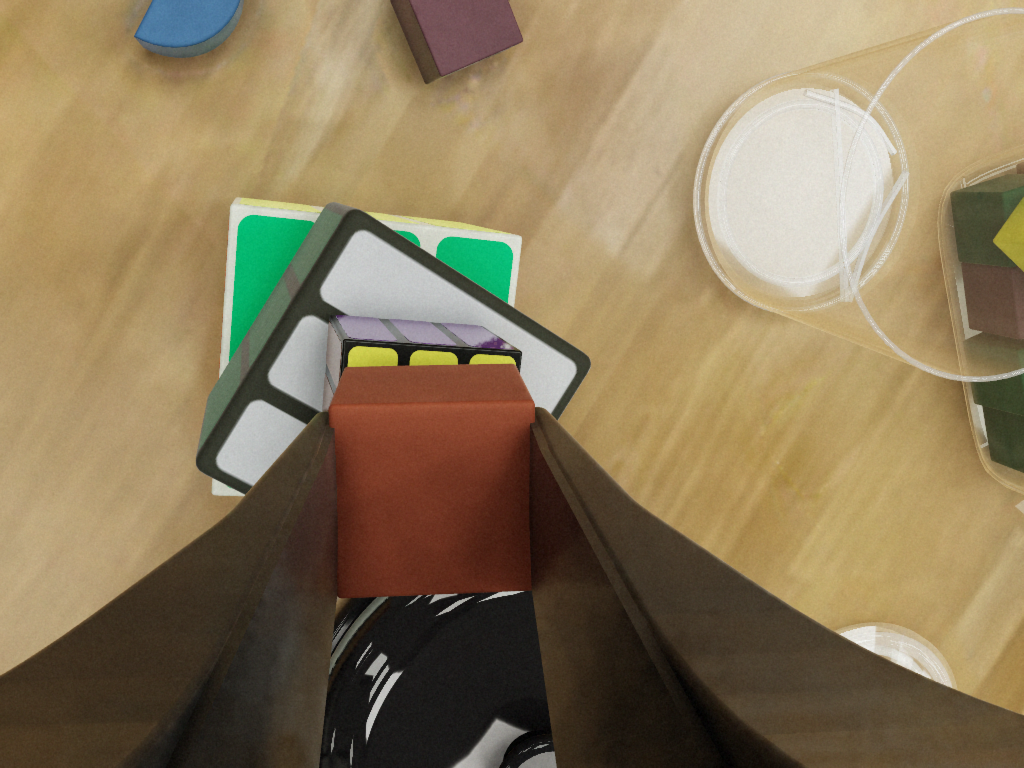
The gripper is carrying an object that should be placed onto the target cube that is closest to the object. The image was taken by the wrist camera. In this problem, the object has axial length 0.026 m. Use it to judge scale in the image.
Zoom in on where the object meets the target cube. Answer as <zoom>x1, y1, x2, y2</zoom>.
<zoom>200, 220, 590, 610</zoom>
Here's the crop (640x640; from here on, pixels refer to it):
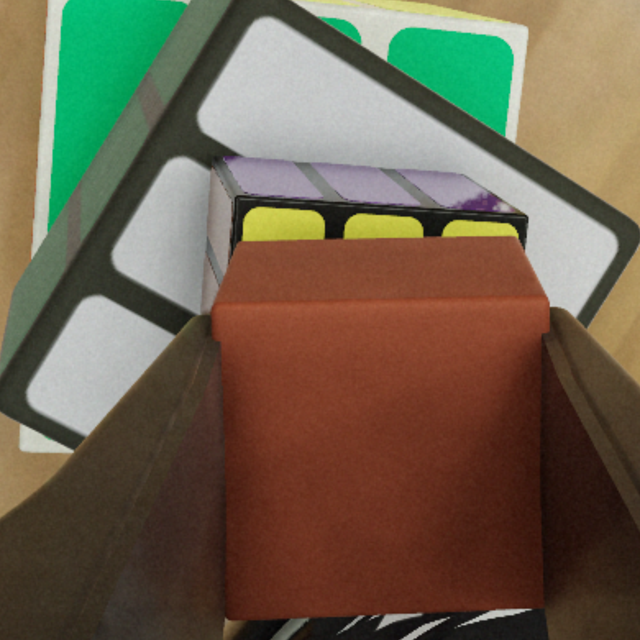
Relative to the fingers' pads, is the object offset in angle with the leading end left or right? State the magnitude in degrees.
0°
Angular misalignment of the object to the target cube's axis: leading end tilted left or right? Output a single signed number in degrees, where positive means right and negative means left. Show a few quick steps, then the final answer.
Leading end at (381, 372)
20 mm back along its center line: (384, 439)
If it were straight, that would be at (424, 437)
The difference has a component of 40.0 px left
At about 12.27 px/mm, that's 40.0 / 12.27 = 3.3 mm
Its tail end leans asin(3.3 / 20) = 9° that way, so its leading end points right
=> 9
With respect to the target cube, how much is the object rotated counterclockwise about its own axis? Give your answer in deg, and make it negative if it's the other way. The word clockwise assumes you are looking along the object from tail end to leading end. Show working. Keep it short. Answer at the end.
Across its leading end, its midline runs from (241, 376) to (518, 368)
Matched to the target cube, that would run from (241, 361) to (518, 384)
So it's rolled about 7° counterclockwise
=> 7
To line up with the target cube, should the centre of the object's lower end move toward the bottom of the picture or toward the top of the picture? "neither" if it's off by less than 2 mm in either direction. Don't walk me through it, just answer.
neither
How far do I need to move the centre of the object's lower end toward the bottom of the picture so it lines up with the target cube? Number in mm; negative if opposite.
-0.2
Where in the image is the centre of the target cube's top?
(372, 351)
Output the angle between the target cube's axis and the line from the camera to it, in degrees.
18
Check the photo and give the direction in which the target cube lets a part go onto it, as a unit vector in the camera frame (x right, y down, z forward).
[-0.25, -0.20, 0.95]
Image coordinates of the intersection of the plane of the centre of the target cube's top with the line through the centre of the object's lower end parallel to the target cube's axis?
(368, 353)
